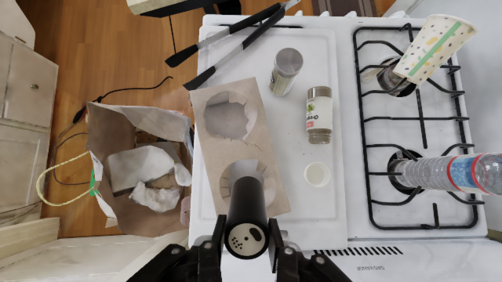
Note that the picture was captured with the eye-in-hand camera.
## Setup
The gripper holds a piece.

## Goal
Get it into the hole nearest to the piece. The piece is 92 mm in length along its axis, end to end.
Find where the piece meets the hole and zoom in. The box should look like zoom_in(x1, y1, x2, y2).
zoom_in(150, 120, 300, 270)
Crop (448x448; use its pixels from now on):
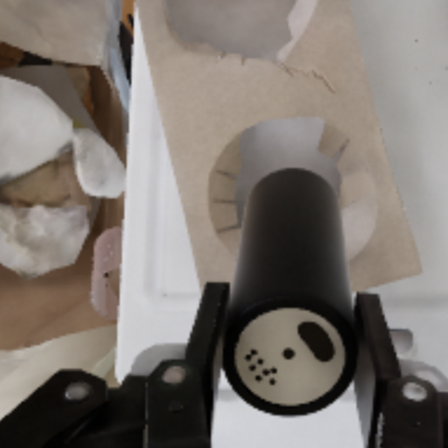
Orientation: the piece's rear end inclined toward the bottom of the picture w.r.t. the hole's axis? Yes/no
Yes
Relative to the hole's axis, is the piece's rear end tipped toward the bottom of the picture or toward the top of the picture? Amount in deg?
Down, 19°
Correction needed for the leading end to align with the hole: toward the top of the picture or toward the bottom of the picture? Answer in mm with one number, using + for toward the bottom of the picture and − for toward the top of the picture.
-3.5
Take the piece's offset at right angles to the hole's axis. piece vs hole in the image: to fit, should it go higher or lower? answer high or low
high
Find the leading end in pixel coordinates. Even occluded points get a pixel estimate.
(293,212)
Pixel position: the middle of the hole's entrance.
(292,195)
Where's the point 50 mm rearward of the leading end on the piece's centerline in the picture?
(291,275)
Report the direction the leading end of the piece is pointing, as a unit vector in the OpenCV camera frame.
[-0.01, -0.18, 0.98]
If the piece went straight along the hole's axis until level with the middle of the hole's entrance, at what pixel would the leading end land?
(291,203)
